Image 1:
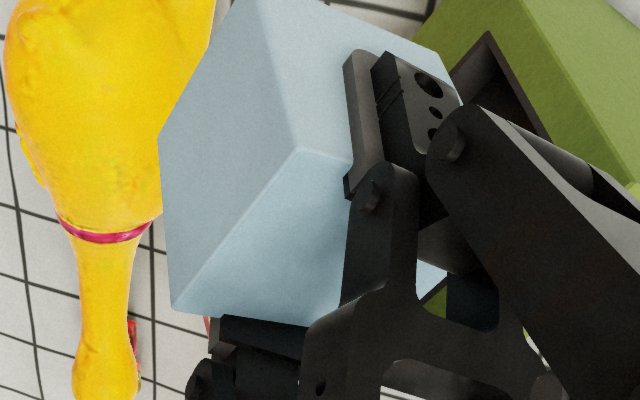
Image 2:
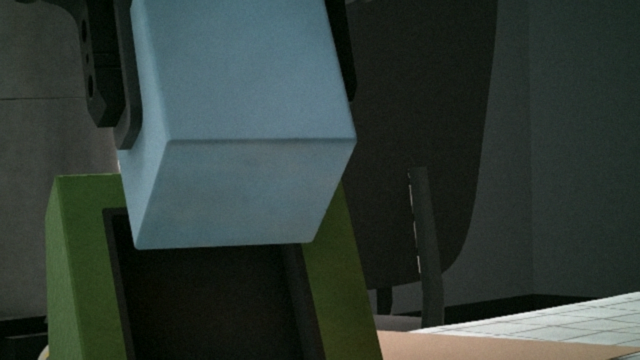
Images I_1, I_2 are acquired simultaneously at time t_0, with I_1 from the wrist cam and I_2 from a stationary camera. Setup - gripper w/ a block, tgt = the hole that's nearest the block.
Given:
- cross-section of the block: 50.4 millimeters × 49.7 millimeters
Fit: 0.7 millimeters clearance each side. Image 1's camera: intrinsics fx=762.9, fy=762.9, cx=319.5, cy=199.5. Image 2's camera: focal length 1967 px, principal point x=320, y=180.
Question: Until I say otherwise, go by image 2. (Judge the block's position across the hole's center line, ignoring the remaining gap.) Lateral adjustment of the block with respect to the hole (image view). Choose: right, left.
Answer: Right

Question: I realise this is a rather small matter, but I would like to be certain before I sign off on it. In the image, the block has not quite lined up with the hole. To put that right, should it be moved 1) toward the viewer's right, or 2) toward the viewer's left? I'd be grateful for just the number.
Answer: 1

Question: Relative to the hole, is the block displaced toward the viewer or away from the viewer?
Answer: Away from the viewer
